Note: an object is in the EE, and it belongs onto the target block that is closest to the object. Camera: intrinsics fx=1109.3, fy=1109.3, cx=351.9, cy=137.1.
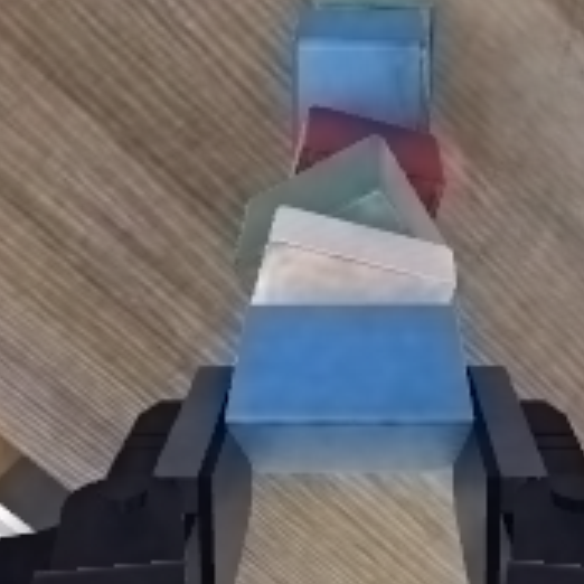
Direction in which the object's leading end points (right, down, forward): [0.01, -0.34, 0.94]
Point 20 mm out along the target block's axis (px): [338, 408]
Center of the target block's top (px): [340, 340]
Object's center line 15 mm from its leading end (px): [351, 447]
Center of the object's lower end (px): [352, 385]
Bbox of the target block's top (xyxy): [227, 237, 458, 436]
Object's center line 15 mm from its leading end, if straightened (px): [351, 445]
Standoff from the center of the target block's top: 17.4 mm
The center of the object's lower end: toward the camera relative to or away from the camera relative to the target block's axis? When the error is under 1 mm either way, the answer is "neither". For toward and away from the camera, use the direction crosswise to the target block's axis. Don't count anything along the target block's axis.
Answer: Toward
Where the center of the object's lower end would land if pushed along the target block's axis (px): [353, 328]
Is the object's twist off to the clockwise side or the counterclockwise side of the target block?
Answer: counterclockwise
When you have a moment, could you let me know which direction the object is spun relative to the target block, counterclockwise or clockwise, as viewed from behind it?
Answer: Counterclockwise
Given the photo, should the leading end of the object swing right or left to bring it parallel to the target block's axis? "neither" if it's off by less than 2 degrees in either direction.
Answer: neither
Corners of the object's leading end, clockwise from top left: [247, 299], [456, 298], [451, 467], [255, 467]
